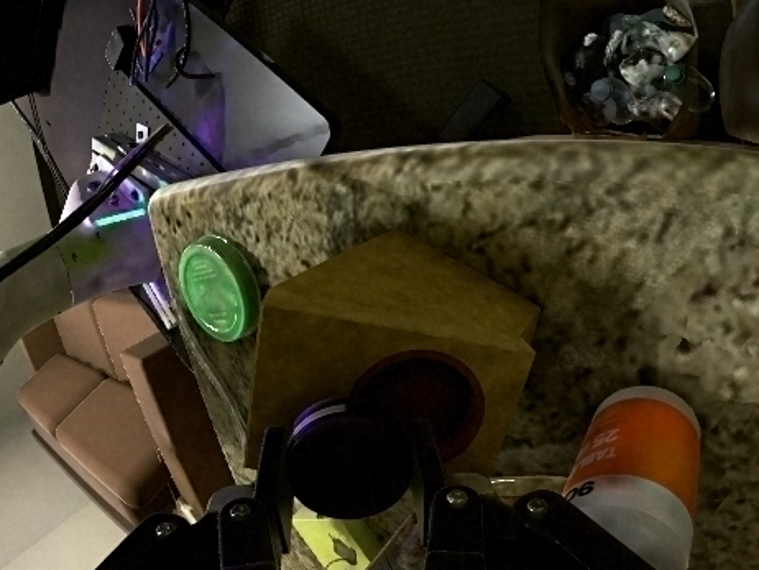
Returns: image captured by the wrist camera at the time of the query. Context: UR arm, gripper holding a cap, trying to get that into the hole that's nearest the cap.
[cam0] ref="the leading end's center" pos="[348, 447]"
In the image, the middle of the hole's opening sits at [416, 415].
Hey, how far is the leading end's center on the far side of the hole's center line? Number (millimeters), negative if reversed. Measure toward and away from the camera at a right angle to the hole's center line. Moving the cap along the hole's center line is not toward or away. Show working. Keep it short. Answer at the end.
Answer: Leading end at [348, 447], hole at [416, 415]
Gap along the axis ≈ 6.3 mm
Pushed straight in, it lands at [347, 437]
Its miss has a component of 11.1 px away from the camera
Scale that way ≈ 2.49 px/mm
Offset = 11.1 / 2.49 = 4.5 mm
So: 4.5

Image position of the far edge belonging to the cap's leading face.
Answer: [358, 493]

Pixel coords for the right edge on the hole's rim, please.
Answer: [476, 404]

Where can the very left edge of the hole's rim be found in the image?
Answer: [354, 425]

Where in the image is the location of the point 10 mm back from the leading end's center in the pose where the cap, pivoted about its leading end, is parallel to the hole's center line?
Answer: [349, 465]
